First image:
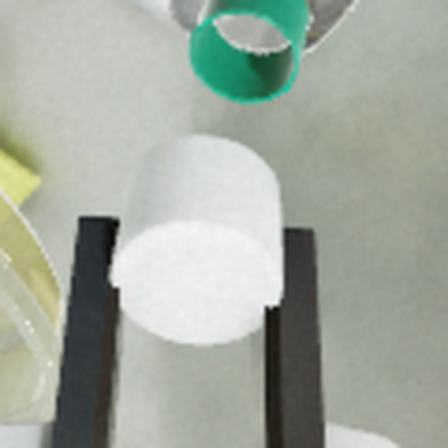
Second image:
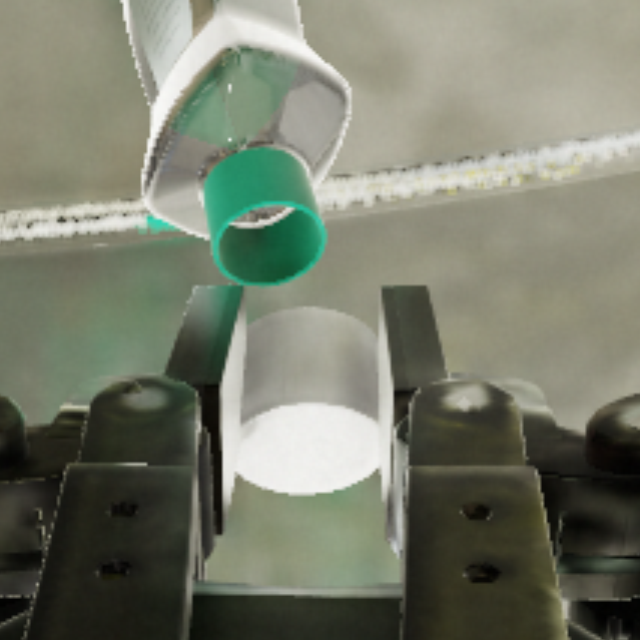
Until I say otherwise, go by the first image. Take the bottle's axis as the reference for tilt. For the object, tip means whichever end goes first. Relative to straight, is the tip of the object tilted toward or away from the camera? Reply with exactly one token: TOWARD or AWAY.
AWAY
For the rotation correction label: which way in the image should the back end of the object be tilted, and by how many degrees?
Left, 9°
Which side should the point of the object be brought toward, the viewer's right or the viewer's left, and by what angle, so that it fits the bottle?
The viewer's right, 9°
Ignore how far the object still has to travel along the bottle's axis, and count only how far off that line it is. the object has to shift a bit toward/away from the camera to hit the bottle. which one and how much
toward, 4.3 mm
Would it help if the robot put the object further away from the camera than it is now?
No
